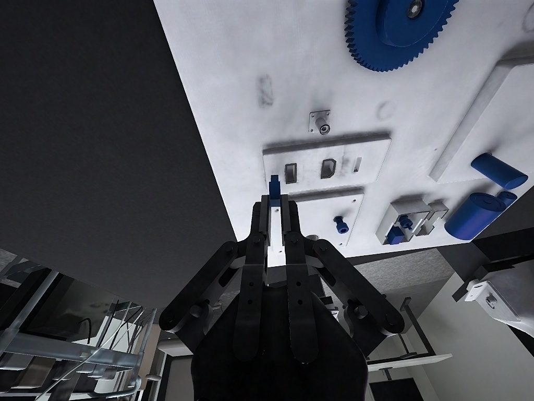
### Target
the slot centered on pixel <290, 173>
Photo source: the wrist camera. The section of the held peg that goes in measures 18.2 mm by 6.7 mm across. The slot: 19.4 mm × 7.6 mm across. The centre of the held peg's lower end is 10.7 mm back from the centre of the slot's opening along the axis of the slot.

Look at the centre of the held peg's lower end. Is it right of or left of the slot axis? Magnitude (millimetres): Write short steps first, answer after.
Leading end at (275, 182), slot at (290, 173)
Gap along the axis ≈ 10.7 mm
Pushed straight in, it lands at (273, 175)
Its miss has a component of 17.0 px left
Scale that way ≈ 1.03 px/mm
Offset = 17.0 / 1.03 = 16.5 mm
Answer: left, 16.5 mm
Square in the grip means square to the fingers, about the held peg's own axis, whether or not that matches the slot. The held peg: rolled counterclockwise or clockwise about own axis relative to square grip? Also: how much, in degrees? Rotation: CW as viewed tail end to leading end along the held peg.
0 degrees
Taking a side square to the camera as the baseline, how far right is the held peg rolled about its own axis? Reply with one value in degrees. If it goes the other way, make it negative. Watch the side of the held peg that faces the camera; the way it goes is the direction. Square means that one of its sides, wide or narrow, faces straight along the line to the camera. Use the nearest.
-3
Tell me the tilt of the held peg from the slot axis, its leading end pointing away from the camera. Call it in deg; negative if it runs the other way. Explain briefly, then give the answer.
If it were straight, the held peg would be seen about 39° from end-on
It's seen about 43° from end-on
Its tail end leans 43 - 39 = 4° farther from the camera, so its leading end points closer to the camera
Answer: -4
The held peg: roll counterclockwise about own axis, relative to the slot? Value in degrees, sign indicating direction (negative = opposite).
0
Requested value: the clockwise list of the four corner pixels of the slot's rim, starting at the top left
(286, 166), (294, 165), (294, 181), (287, 182)
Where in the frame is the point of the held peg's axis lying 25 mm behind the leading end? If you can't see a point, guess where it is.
(275, 202)
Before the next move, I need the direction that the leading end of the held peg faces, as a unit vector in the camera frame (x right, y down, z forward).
[0.03, -0.75, 0.66]
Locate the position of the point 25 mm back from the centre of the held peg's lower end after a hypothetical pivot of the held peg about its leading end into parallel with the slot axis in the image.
(278, 200)
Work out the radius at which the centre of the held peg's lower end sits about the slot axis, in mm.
16.9 mm
